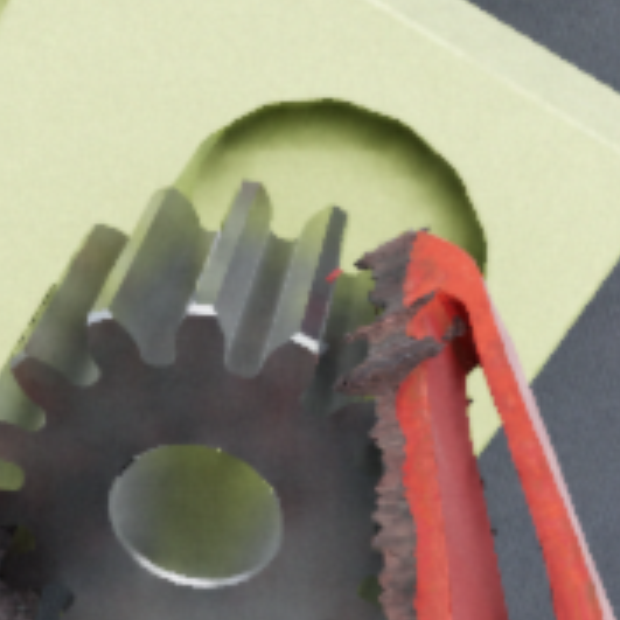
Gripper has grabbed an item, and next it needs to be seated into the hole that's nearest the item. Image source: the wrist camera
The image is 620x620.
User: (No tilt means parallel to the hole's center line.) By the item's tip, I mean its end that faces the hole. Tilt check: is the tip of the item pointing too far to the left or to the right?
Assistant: left
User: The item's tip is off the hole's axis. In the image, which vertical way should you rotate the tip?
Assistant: Down
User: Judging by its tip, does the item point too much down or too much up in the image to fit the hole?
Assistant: up
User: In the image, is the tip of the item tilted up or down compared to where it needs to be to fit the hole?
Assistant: up
